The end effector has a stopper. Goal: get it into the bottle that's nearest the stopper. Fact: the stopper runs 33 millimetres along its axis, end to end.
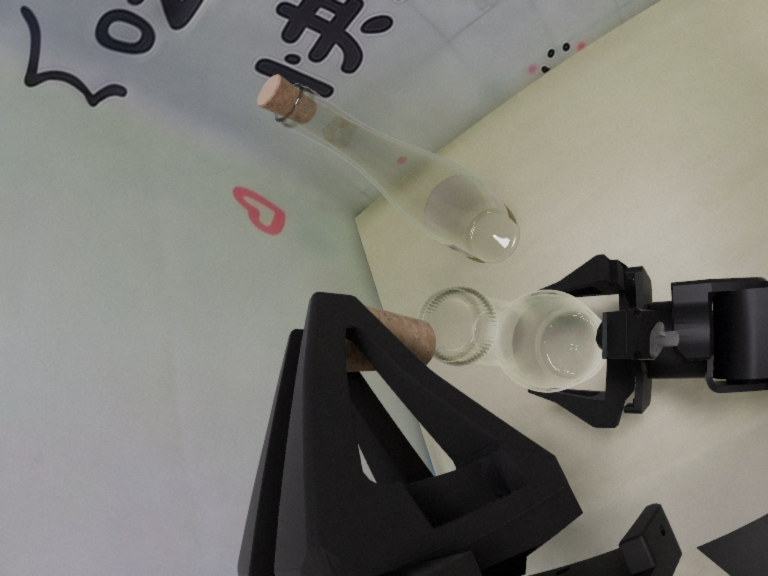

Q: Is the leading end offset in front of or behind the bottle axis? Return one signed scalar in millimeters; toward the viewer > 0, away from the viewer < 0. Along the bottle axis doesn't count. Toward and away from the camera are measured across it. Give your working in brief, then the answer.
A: Leading end at (422, 344), bottle at (445, 324)
Gap along the axis ≈ 11.8 mm
Pushed straight in, it lands at (439, 345)
Its miss has a component of 3.4 px away from the viewer
Scale that way ≈ 2.29 px/mm
Offset = 3.4 / 2.29 = 1.5 mm
So: -1.5

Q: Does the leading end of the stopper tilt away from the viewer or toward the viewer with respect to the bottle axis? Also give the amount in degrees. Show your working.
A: If it were straight, the stopper would be seen about 33° from end-on
It's seen about 54° from end-on
Its rear end leans 54 - 33 = 21° away from the viewer, so its leading end points toward the viewer
So: toward, 21°

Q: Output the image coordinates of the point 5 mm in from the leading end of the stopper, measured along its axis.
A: (410, 343)

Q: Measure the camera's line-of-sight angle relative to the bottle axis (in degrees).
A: 30°

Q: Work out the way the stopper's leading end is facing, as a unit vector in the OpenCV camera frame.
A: [0.86, 0.16, 0.48]

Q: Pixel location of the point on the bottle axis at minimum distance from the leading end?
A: (428, 321)

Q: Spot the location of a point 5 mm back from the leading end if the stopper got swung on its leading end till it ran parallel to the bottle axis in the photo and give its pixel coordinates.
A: (414, 343)
